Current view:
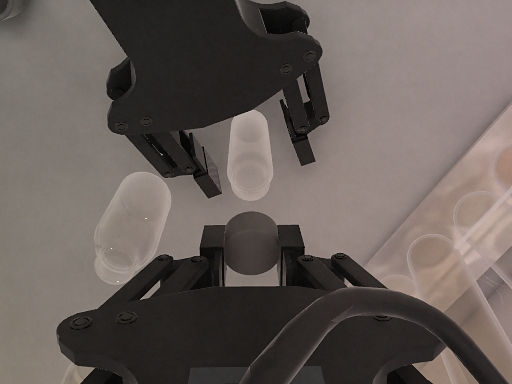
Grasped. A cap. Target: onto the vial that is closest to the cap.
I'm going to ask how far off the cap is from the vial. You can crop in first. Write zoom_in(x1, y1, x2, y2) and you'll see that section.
zoom_in(200, 140, 330, 270)
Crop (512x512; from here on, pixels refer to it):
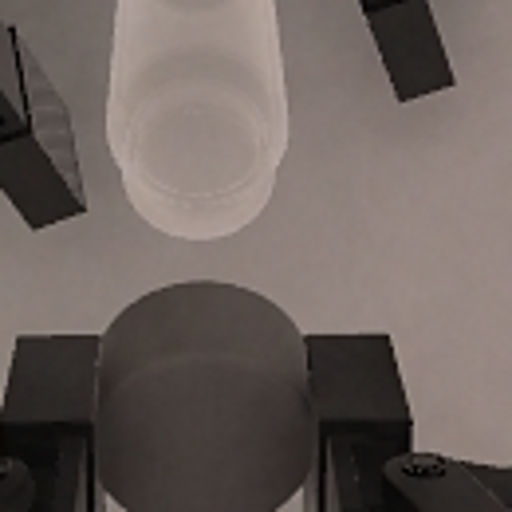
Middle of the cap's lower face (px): [201, 368]
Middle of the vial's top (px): [199, 177]
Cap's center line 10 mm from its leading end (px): [202, 433]
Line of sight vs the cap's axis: 36 deg
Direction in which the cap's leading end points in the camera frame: [-0.01, -0.51, 0.86]

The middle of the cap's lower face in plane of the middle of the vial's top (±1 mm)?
No
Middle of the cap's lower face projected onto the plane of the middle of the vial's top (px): [197, 226]
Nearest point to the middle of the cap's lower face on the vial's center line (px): [203, 314]

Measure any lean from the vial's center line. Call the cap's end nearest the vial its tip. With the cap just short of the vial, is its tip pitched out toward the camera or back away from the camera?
Out toward the camera

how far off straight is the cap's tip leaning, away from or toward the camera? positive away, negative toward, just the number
-5°

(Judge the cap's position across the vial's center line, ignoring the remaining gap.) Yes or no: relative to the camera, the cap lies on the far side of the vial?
Yes
